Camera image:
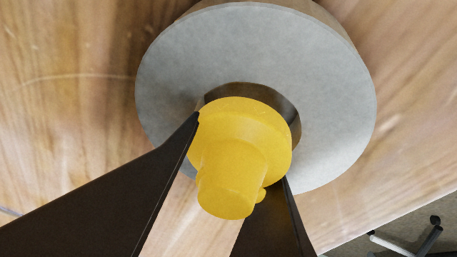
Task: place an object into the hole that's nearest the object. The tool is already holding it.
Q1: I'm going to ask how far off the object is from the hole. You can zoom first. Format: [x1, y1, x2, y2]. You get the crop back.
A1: [120, 37, 340, 257]
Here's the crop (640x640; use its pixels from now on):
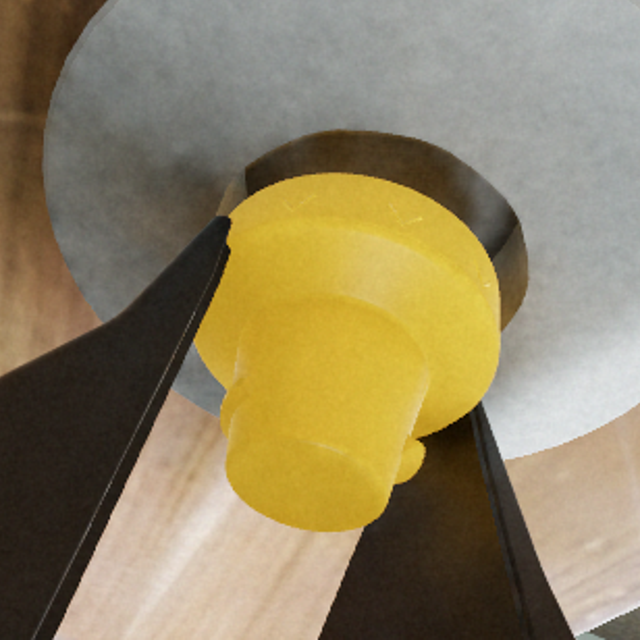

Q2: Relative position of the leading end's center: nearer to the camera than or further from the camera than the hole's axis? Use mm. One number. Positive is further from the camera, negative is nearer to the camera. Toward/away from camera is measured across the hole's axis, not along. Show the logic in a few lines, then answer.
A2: Leading end at (349, 296), hole at (364, 270)
Gap along the axis ≈ 1.7 mm
Pushed straight in, it lands at (351, 288)
Its miss has a component of 20.4 px further from the camera
Scale that way ≈ 5.38 px/mm
Offset = 20.4 / 5.38 = 3.8 mm
So: +3.8

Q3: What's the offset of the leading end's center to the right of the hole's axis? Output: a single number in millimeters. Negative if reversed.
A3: -1.3

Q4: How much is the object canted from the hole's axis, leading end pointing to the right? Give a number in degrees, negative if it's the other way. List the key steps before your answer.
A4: Leading end at (349, 296)
30 mm back along its center line: (305, 484)
If it were straight, that would be at (308, 484)
The difference has a component of 3.1 px to the left
At about 9.39 px/mm, that's 3.1 / 9.39 = 0.3 mm
Its back end leans asin(0.3 / 30) = 1° that way, so its leading end points to the right
So: +1

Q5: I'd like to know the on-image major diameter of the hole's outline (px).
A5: 319 px

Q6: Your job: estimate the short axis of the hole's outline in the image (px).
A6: 243 px

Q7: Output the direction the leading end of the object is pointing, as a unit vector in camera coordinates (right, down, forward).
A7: [0.19, -0.63, 0.75]

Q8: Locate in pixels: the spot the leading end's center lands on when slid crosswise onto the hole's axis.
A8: (362, 278)
